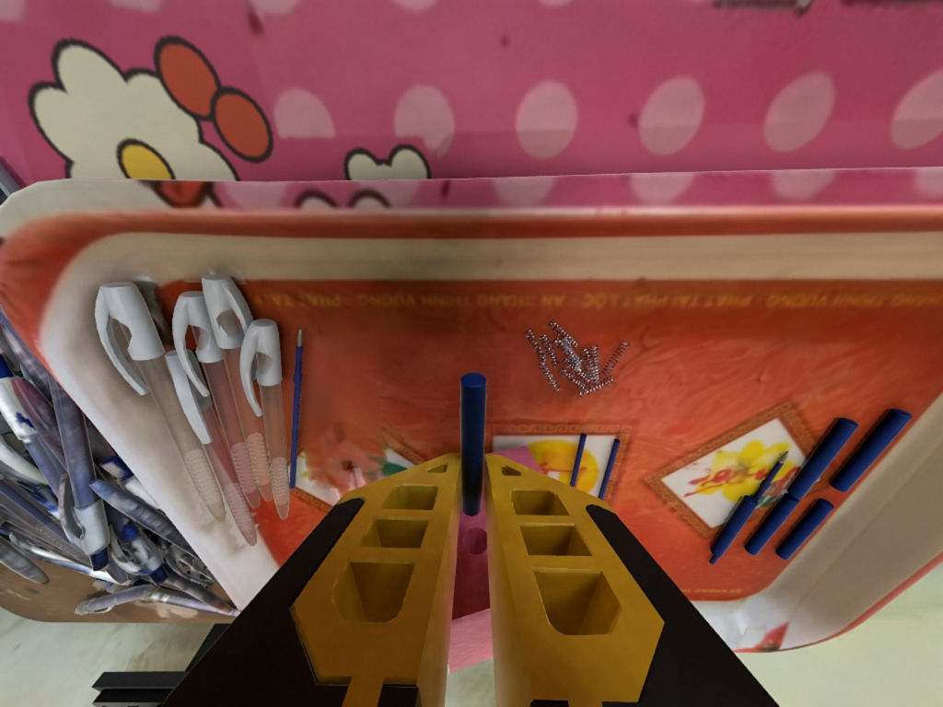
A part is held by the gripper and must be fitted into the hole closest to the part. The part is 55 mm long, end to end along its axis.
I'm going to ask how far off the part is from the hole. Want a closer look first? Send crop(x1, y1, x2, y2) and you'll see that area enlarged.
crop(360, 430, 540, 610)
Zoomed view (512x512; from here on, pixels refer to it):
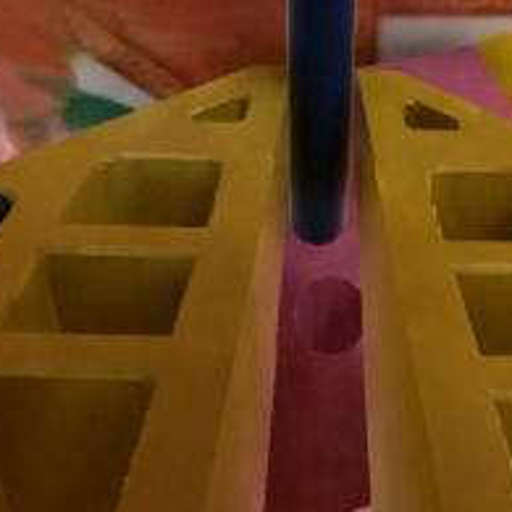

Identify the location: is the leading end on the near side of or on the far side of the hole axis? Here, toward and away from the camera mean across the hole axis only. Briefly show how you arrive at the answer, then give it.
Leading end at [318, 219], hole at [330, 313]
Gap along the axis ≈ 24.2 mm
Pushed straight in, it lands at [316, 334]
Its miss has a component of 21.7 px to the near side
Scale that way ≈ 7.63 px/mm
Offset = 21.7 / 7.63 = 2.8 mm
So: near side

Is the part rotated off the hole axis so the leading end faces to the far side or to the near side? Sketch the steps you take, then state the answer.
If it were straight, the part would be seen about 35° from end-on
It's seen about 31° from end-on
Its back end leans 35 - 31 = 4° to the near side, so its leading end points to the far side
So: far side

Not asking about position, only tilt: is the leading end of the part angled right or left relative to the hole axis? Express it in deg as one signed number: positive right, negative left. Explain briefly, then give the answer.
Leading end at [318, 219]
30 mm back along its center line: [320, 50]
If it were straight, that would be at [320, 35]
The difference has a component of 0.6 px right
At about 9.61 px/mm, that's 0.6 / 9.61 = 0.1 mm
Its back end leans asin(0.1 / 30) = 0° that way
So: 0
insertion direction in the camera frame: [-0.01, 0.89, 0.45]
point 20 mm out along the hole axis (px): [332, 220]
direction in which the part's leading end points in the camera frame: [-0.01, 0.86, 0.51]
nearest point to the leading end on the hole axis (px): [333, 198]
